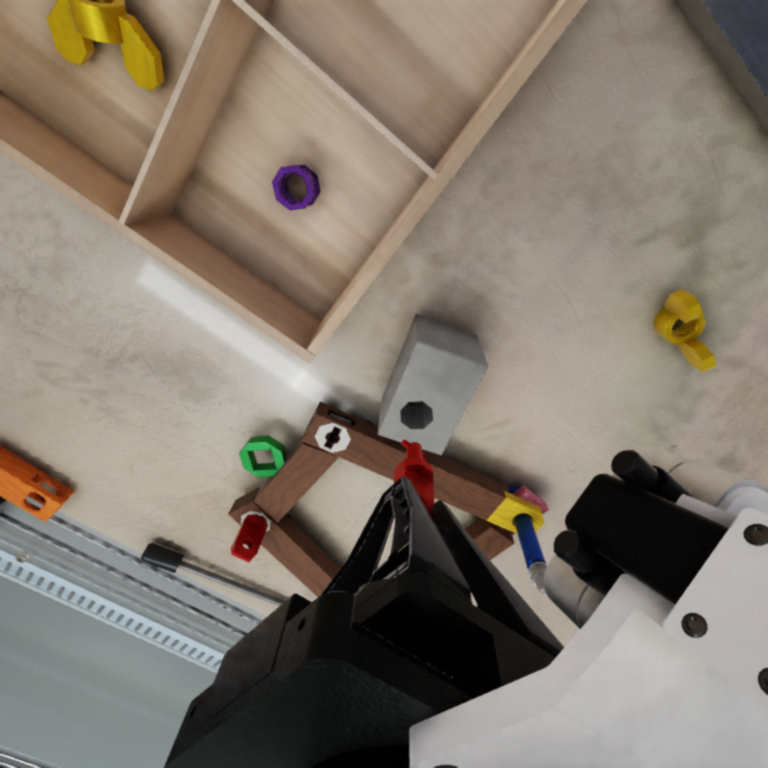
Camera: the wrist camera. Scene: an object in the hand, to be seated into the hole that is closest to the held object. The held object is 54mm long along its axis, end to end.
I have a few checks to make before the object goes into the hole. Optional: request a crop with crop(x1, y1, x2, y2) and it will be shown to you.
crop(340, 380, 480, 520)
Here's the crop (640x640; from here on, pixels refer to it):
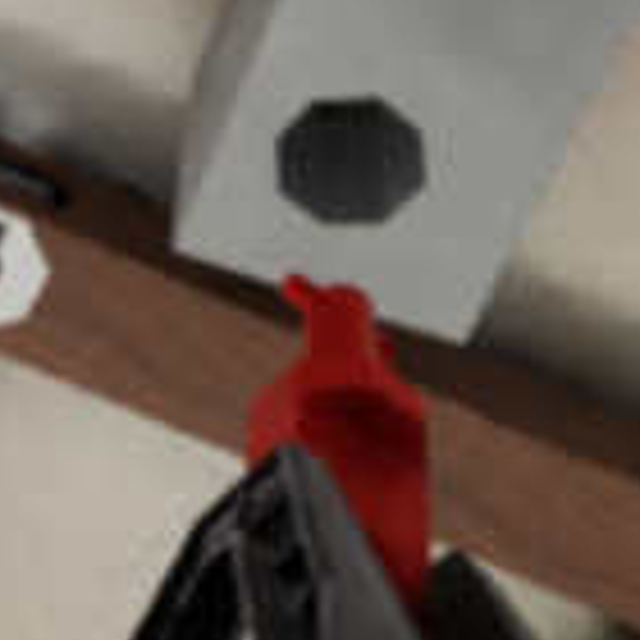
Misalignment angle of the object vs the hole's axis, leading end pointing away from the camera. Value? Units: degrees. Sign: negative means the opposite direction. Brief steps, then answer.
Leading end at [339, 305]
20 mm back along its center line: [338, 418]
If it were straight, that would be at [341, 418]
The difference has a component of 0.5 px nearer to the camera
At about 7.5 px/mm, that's 0.5 / 7.5 = 0.1 mm
Its rear end leans asin(0.1 / 20) = 0° that way
Answer: 0
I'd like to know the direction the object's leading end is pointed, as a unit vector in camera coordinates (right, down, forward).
[0.07, -0.46, 0.88]
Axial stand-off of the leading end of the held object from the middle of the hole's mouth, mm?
33.3 mm
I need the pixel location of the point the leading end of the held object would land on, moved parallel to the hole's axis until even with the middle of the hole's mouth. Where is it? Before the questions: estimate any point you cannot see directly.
[337, 151]
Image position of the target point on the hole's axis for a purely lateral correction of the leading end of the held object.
[353, 317]
